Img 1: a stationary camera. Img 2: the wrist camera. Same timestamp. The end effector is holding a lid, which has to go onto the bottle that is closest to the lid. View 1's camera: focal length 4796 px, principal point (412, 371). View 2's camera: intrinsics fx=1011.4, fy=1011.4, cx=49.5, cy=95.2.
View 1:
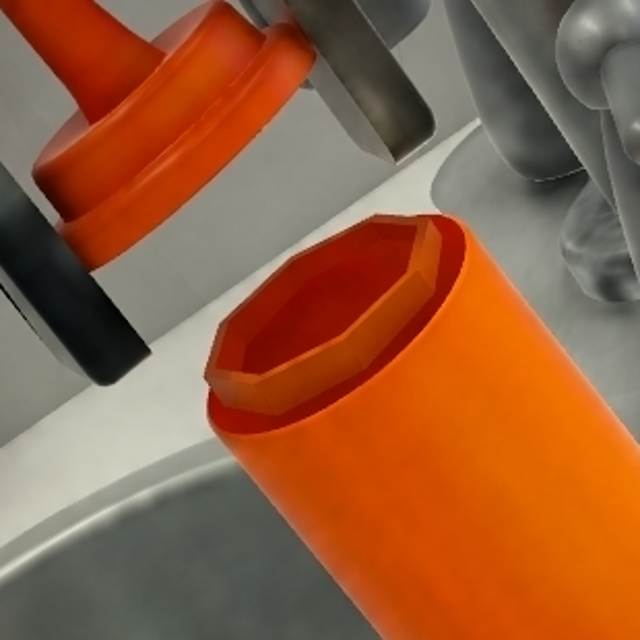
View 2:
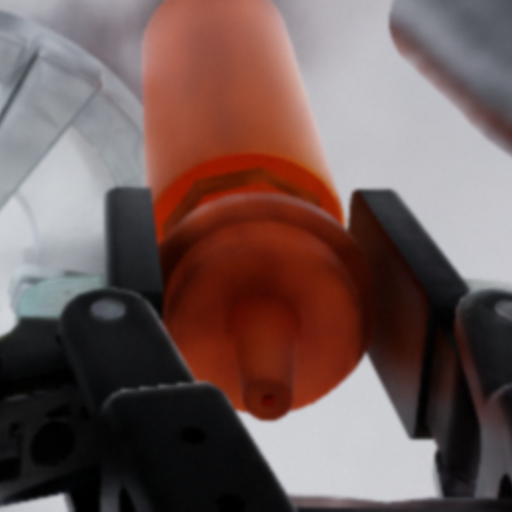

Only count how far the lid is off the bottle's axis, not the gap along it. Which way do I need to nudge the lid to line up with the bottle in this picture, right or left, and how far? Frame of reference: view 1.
Right, 2 mm
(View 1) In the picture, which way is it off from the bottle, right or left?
left
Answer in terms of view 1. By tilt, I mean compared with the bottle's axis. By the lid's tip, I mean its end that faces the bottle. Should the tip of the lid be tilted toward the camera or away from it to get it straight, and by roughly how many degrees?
Away from the camera, 11.4°
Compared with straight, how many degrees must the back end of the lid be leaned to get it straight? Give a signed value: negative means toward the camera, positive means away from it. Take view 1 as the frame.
-11.4°
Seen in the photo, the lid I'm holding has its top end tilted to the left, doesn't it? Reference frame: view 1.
Yes
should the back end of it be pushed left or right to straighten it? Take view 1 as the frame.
right
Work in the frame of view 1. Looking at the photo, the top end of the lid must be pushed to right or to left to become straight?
right
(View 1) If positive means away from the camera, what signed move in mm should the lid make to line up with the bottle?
-3 mm
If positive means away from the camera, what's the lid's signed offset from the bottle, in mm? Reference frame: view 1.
+3 mm
